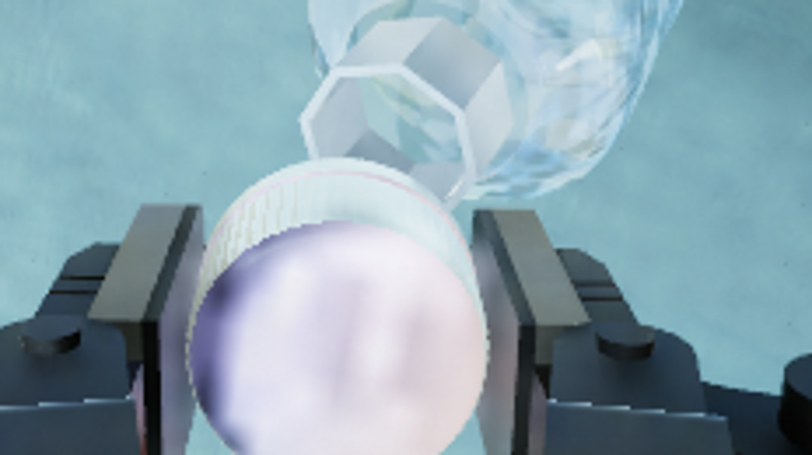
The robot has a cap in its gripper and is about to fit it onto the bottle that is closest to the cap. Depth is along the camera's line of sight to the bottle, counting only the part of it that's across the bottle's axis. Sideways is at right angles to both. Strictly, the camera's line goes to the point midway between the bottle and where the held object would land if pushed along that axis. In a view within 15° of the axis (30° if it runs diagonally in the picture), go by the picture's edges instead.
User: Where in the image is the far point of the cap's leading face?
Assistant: (269, 397)
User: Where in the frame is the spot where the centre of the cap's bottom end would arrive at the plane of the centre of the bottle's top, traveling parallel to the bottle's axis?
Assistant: (434, 158)
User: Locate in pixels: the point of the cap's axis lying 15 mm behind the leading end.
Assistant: (337, 342)
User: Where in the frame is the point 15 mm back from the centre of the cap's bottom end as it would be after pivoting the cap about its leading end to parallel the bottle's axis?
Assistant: (282, 364)
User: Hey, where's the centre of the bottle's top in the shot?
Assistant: (386, 148)
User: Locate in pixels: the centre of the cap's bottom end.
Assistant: (338, 289)
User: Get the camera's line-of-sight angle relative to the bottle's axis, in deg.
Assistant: 36
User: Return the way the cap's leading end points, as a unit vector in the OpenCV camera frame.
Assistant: [-0.03, -0.30, 0.95]
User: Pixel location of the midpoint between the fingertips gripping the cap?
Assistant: (337, 304)
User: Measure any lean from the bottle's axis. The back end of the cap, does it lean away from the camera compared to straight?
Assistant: No
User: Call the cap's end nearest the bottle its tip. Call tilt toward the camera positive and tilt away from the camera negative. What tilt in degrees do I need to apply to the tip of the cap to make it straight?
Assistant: +25°
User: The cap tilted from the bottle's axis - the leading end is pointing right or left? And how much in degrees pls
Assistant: 12° left
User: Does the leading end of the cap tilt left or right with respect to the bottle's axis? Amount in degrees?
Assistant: 12° left
